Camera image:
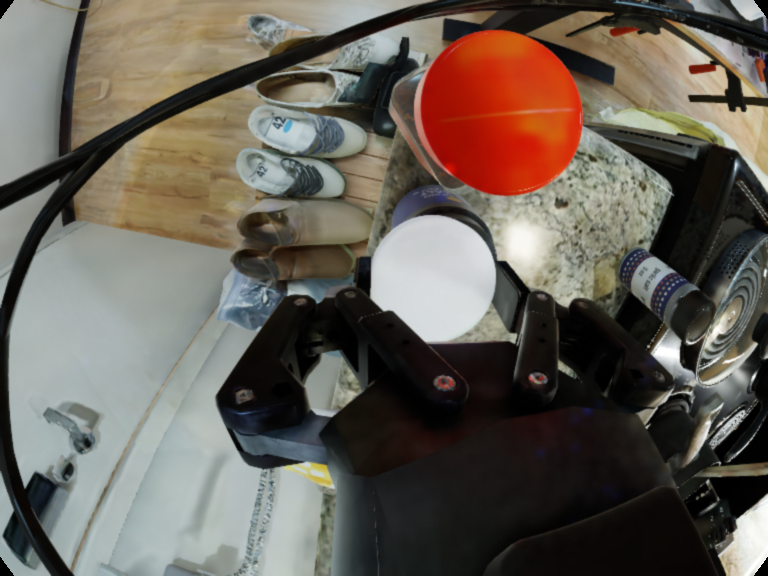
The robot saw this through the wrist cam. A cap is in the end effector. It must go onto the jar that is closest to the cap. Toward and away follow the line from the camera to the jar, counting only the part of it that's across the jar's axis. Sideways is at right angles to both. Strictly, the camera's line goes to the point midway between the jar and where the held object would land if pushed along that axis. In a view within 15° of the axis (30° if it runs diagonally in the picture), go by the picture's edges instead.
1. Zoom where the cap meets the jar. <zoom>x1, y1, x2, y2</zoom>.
<zoom>320, 130, 570, 380</zoom>
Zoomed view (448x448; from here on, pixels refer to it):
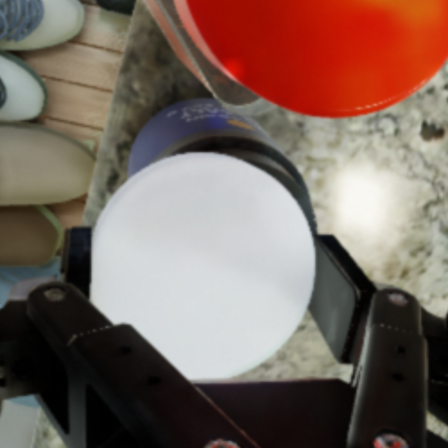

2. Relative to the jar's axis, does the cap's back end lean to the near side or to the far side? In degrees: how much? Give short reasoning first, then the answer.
If it were straight, the cap would be seen about 29° from end-on
It's seen about 17° from end-on
Its back end leans 29 - 17 = 12° to the near side, so its leading end points to the far side
Answer: near side, 12°

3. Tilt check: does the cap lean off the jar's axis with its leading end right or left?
left

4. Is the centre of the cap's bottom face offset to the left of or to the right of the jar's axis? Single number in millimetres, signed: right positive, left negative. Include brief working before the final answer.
Leading end at (199, 265), jar at (232, 247)
Gap along the axis ≈ 14.4 mm
Pushed straight on, it lands at (193, 244)
Its miss has a component of 35.6 px left
Scale that way ≈ 3.14 px/mm
Offset = 35.6 / 3.14 = 11.3 mm
Answer: -11.3

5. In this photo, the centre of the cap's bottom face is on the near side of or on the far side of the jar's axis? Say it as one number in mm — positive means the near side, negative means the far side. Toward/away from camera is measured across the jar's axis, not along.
5.9

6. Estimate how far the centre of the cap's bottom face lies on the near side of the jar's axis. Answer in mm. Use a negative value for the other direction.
5.9

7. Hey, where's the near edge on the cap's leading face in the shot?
(156, 161)

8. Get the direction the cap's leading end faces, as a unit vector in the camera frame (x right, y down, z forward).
[-0.02, -0.28, 0.96]

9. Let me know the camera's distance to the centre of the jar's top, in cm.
18.6 cm

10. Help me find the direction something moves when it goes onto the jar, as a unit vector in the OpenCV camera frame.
[-0.01, -0.49, 0.87]

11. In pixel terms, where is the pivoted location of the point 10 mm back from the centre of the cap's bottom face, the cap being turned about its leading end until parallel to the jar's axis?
(204, 281)
